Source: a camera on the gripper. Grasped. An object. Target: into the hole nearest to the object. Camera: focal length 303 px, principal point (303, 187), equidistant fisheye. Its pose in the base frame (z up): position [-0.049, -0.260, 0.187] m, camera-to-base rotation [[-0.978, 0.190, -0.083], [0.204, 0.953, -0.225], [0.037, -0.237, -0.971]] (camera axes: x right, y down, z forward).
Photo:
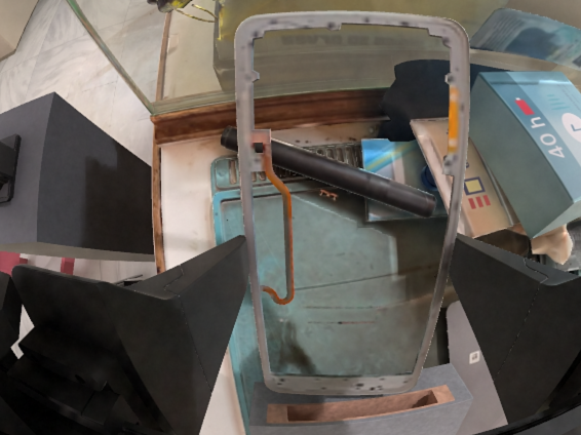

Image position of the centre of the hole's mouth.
(364, 408)
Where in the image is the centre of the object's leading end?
(340, 391)
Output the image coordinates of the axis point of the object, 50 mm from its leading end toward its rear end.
(347, 320)
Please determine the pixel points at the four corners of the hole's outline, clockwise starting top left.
(286, 405), (431, 389), (438, 402), (286, 421)
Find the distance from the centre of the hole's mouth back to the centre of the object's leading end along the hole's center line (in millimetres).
10.4 mm
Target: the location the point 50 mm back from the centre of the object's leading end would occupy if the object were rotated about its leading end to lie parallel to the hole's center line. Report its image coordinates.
(347, 314)
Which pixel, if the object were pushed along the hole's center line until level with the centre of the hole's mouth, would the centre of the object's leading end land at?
(339, 403)
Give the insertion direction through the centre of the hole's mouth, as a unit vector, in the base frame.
[0.16, 0.90, -0.41]
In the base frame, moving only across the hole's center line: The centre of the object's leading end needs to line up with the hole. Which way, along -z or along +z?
+z
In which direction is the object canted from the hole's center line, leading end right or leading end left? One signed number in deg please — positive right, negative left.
-1
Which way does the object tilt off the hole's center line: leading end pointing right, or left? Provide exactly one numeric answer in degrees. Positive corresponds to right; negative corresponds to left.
-1
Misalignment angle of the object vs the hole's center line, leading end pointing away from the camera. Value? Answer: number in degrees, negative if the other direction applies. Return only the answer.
5
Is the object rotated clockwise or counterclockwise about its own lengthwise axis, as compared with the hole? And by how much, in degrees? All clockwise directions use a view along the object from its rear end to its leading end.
clockwise, 7 degrees
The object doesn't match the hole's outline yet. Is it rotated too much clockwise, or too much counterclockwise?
It's rotated too much clockwise.
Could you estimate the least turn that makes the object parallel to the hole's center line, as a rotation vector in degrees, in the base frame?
[5, -1, -1]
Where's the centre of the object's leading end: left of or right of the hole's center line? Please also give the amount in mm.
left, 13.2 mm
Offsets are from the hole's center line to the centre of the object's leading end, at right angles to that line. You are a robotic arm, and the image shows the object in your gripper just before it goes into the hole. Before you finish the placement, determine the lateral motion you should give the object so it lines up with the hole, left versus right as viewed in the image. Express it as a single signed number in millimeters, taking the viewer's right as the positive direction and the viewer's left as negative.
+13.2 mm
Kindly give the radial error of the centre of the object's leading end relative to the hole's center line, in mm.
13.3 mm
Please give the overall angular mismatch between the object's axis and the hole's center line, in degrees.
5 degrees
